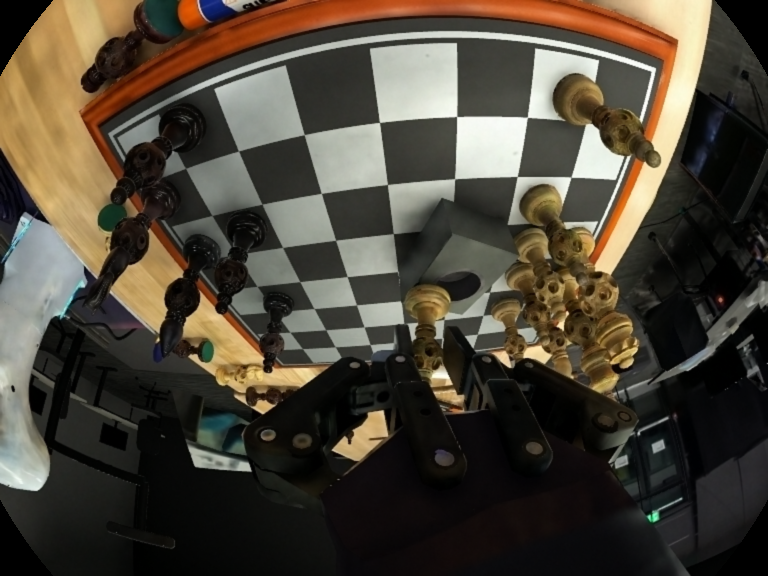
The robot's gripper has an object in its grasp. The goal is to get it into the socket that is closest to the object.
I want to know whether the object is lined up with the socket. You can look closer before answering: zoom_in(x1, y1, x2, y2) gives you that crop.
zoom_in(360, 240, 520, 400)
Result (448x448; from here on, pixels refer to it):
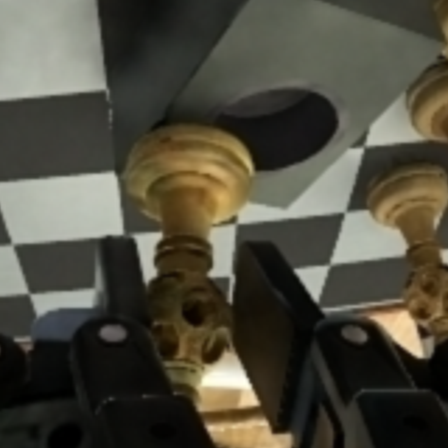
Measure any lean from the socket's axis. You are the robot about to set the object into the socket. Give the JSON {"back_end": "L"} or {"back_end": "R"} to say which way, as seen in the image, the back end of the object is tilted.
{"back_end": "L"}
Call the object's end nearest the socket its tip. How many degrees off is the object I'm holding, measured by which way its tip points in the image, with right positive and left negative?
8.9°
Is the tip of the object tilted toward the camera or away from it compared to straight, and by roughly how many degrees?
Away from the camera, 4.5°
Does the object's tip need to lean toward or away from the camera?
It needs to lean toward the camera.
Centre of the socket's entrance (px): (272, 132)
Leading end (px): (191, 161)
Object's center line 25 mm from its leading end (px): (184, 255)
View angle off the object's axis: 52.0°
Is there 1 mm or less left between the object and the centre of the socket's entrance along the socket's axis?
No
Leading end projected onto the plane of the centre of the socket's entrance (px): (187, 139)
